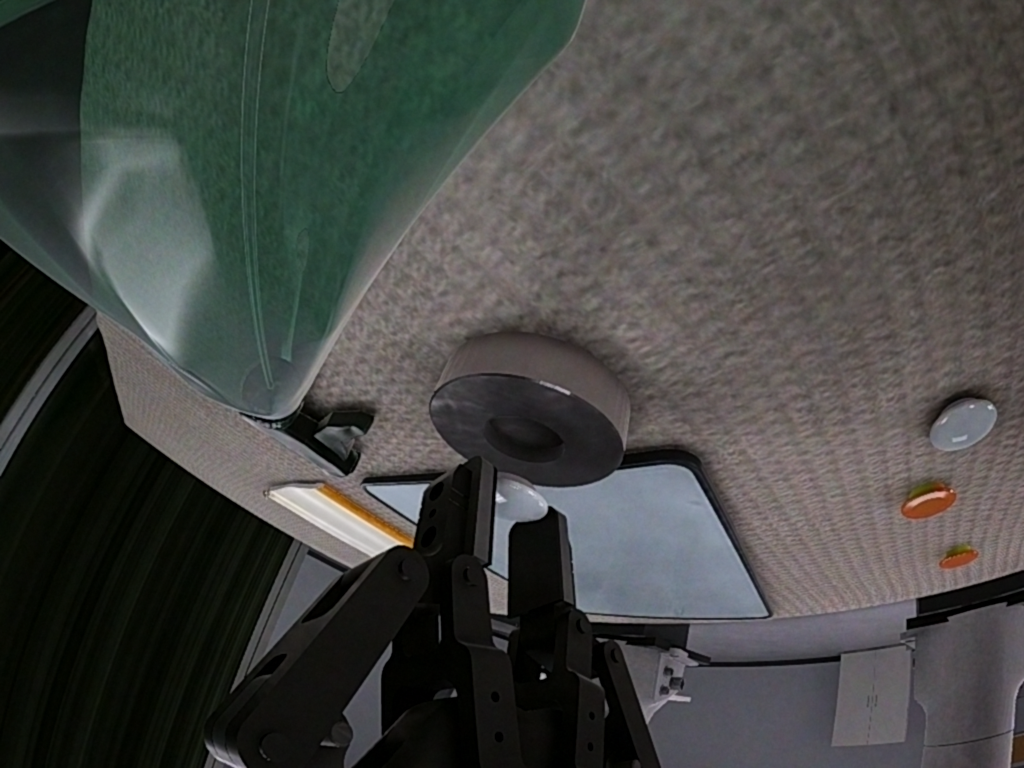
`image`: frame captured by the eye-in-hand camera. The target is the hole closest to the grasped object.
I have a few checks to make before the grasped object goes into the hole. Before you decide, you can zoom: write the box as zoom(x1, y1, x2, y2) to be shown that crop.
zoom(460, 400, 610, 550)
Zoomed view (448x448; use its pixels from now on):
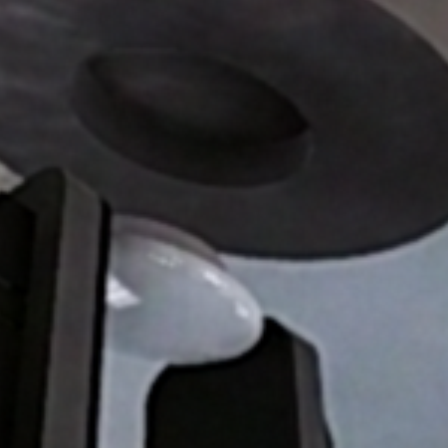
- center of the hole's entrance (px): [188, 122]
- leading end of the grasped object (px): [146, 257]
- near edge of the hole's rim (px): [208, 56]
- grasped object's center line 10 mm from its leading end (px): [123, 334]
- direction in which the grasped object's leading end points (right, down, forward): [0.25, -0.75, 0.61]
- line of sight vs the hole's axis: 60°
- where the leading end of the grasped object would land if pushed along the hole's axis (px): [184, 134]
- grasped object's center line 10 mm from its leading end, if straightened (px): [122, 334]

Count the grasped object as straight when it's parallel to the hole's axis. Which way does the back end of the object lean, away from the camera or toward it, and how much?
Toward the camera, 2 degrees.

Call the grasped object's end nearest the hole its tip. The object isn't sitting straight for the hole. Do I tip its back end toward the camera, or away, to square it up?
Away

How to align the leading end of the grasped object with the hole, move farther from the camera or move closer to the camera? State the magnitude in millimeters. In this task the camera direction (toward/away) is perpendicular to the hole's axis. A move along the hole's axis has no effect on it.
closer, 3.2 mm

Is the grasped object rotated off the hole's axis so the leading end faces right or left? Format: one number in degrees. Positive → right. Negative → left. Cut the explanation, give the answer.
-1
